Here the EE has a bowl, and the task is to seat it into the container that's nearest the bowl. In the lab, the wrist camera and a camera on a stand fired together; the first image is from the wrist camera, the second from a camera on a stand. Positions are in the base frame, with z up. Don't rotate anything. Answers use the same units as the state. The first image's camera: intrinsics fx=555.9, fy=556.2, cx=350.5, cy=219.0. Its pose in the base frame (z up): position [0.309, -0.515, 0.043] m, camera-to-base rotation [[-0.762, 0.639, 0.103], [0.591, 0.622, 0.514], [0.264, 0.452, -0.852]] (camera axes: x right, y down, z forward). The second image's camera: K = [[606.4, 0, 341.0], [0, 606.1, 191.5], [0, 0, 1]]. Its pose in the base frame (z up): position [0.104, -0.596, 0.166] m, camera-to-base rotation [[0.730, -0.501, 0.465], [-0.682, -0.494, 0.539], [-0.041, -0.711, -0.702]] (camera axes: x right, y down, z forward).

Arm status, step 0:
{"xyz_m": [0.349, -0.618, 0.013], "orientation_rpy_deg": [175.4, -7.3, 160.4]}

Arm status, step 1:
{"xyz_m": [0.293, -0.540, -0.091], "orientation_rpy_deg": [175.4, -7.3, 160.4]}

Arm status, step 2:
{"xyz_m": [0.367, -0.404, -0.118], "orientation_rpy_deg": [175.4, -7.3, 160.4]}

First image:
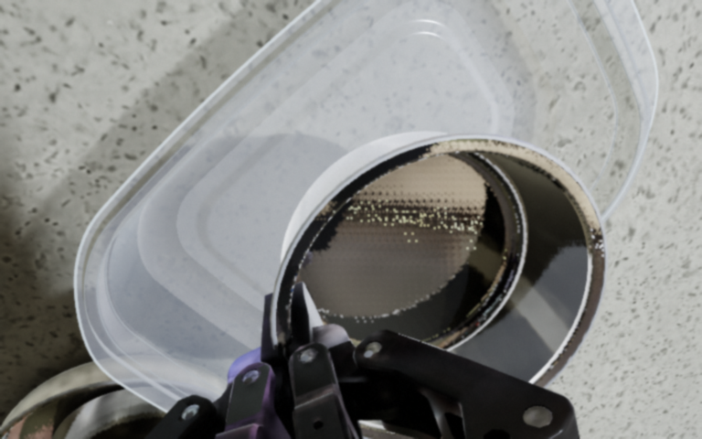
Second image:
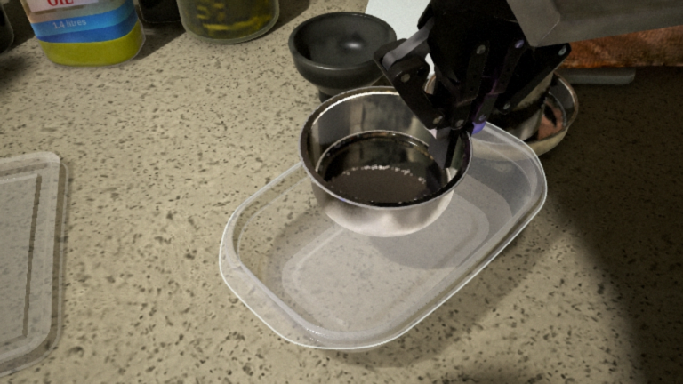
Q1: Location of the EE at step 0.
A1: [0.349, -0.618, 0.013]
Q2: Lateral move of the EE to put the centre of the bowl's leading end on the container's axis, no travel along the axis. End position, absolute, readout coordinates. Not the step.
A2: [0.366, -0.412, -0.118]
